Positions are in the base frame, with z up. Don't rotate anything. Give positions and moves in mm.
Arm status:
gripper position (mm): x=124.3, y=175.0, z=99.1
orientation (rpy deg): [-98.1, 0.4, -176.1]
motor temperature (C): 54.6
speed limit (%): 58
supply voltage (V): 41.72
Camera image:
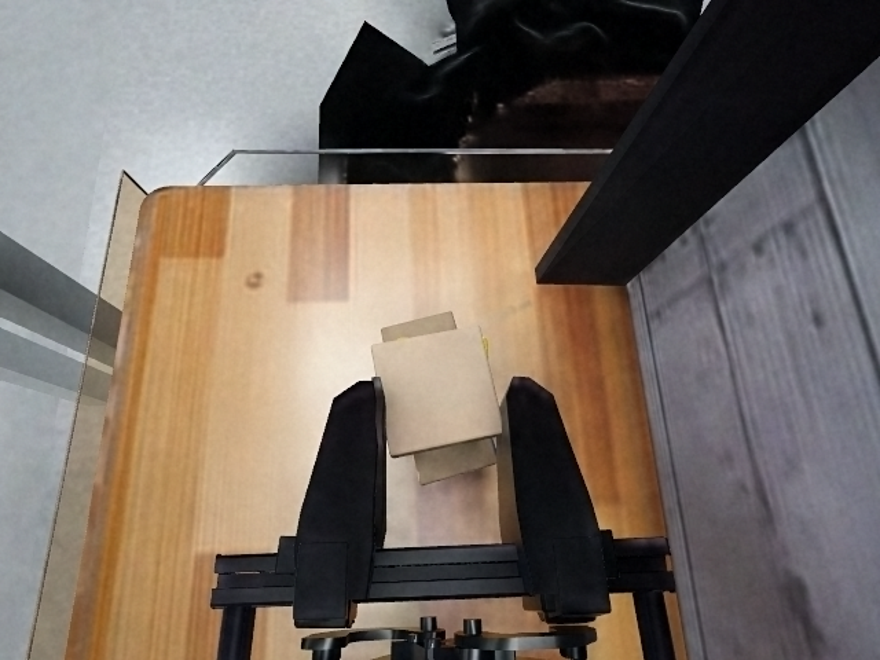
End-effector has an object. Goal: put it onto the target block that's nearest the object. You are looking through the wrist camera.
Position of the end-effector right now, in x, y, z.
x=124.3, y=175.0, z=99.1
